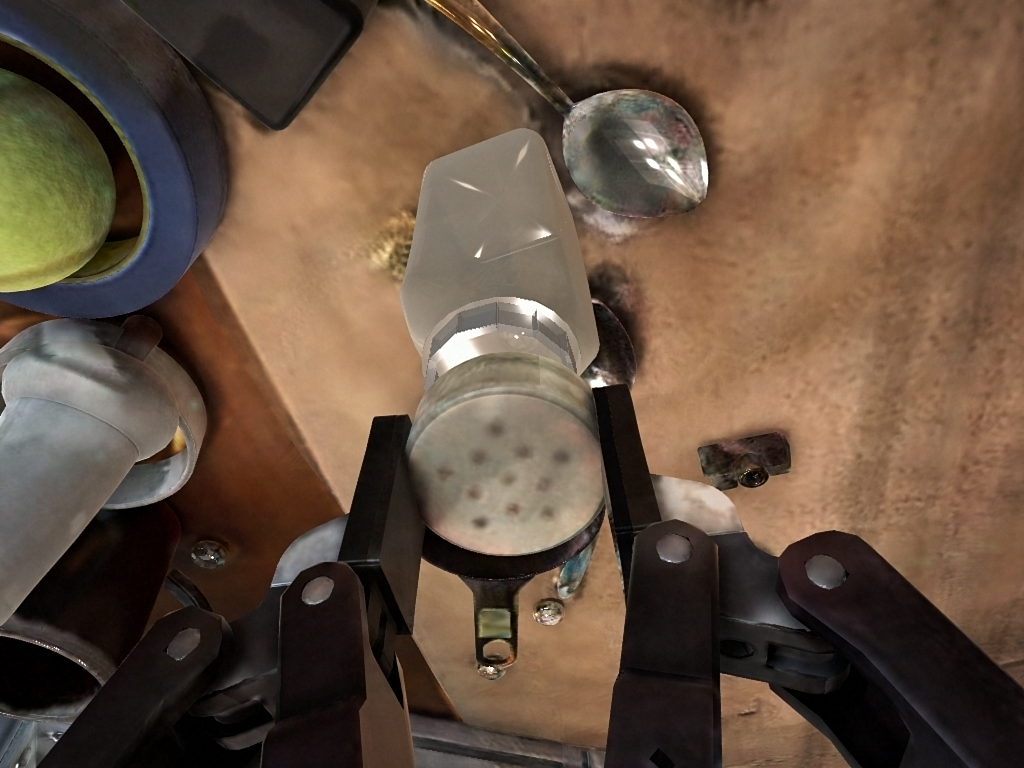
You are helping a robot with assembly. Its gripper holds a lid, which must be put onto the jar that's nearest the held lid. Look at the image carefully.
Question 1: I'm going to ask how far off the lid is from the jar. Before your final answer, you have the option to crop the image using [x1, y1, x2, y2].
[350, 230, 660, 540]
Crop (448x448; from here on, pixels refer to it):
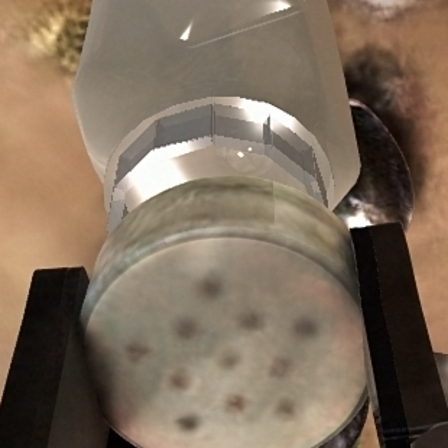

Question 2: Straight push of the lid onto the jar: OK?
No. Swing the lid's back end 2° right and 9° away from the camera, pivoting on its leading end. Move the lid 2.0 mm left and 0.7 mm toward the camera. Then push it straight on.

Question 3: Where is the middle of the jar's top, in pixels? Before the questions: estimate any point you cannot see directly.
[218, 228]

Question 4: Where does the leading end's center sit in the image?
[230, 295]

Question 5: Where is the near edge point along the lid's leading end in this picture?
[232, 170]

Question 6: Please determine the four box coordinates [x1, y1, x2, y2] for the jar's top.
[106, 136, 328, 308]

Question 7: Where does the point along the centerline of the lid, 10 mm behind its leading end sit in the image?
[228, 336]

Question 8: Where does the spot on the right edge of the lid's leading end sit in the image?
[370, 298]

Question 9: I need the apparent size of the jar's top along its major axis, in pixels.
222

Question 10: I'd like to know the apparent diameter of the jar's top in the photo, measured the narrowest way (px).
172

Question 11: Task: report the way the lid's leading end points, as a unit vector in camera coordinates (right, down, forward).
[0.03, -0.50, 0.87]

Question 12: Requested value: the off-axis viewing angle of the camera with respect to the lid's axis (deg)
34

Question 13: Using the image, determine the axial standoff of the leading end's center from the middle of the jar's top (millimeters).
14.8

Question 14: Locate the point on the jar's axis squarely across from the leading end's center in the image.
[217, 291]

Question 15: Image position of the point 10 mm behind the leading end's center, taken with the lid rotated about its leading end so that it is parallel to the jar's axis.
[231, 344]

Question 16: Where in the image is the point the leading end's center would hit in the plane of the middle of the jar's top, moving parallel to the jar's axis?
[230, 231]
